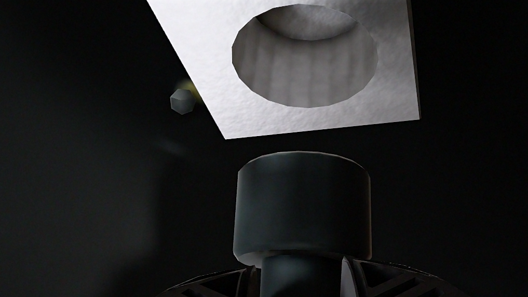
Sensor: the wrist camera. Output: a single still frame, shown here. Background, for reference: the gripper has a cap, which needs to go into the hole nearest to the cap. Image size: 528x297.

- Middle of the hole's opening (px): (303, 61)
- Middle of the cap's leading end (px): (303, 172)
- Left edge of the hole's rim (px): (231, 57)
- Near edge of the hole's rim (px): (307, 3)
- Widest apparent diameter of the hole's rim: 146 px
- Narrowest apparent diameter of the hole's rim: 103 px
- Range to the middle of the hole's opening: 10.2 cm
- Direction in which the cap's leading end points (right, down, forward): [0.05, -0.93, 0.36]
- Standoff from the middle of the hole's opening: 22.1 mm
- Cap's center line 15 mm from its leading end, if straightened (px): (298, 261)
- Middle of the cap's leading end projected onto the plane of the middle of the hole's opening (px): (309, 68)

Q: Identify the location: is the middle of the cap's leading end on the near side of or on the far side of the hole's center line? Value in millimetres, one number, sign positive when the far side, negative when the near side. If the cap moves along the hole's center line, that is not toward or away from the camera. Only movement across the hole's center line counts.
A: 1.6

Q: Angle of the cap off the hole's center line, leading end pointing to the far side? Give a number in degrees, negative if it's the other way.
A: -14

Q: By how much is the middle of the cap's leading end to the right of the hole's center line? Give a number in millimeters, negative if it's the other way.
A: 1.1

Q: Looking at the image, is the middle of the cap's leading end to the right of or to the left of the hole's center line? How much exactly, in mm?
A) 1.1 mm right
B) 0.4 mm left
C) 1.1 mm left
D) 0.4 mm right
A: A

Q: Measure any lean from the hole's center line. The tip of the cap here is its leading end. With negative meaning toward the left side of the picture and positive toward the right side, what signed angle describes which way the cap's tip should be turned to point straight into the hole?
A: +2°

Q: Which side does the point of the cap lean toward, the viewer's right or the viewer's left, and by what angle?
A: The viewer's left, 2°
